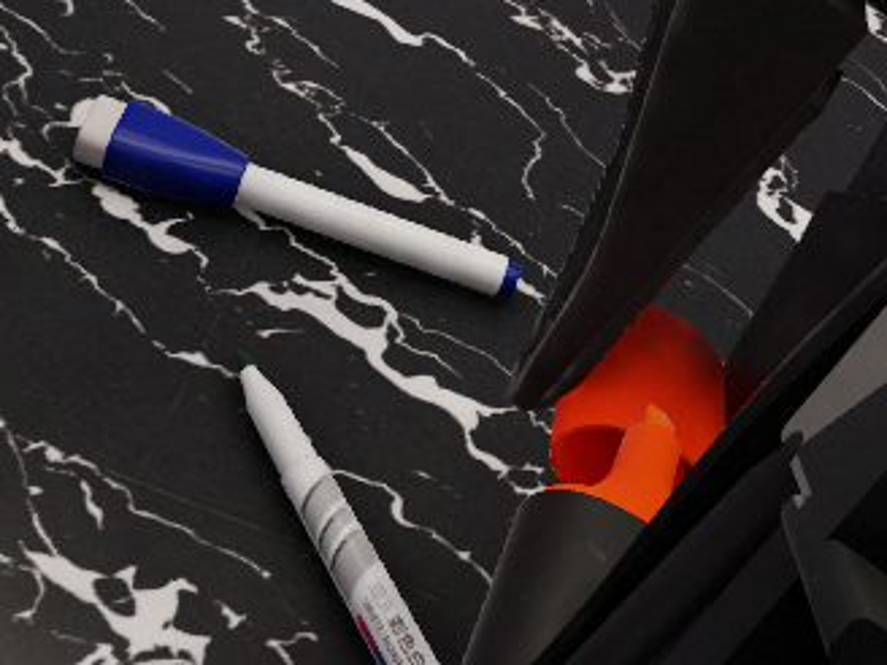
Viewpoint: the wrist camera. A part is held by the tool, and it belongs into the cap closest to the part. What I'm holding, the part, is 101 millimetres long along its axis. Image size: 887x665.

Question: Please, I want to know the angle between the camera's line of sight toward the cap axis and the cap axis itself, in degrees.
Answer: 42°
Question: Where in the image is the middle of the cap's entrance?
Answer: (636, 482)
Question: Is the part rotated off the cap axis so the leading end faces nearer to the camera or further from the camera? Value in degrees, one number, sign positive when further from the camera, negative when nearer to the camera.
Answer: -4
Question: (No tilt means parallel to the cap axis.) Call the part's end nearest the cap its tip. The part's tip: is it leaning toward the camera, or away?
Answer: toward
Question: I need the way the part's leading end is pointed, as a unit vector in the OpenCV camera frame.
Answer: [0.27, -0.60, 0.75]
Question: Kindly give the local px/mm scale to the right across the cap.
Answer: 7.1
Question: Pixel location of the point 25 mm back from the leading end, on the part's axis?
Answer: (620, 546)
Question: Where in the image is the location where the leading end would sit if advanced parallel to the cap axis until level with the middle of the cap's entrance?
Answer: (663, 398)
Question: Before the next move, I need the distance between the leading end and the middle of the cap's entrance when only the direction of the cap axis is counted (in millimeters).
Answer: 2.9 mm
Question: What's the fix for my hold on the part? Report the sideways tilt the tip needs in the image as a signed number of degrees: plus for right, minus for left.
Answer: -8°
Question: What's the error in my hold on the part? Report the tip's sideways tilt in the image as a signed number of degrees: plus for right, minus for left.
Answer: 8°
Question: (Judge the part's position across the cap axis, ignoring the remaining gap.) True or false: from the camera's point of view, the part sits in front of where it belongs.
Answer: True
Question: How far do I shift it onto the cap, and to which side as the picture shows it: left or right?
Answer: 2.5 mm to the left
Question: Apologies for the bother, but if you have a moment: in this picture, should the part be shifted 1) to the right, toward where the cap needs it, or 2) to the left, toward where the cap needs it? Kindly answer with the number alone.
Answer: 2
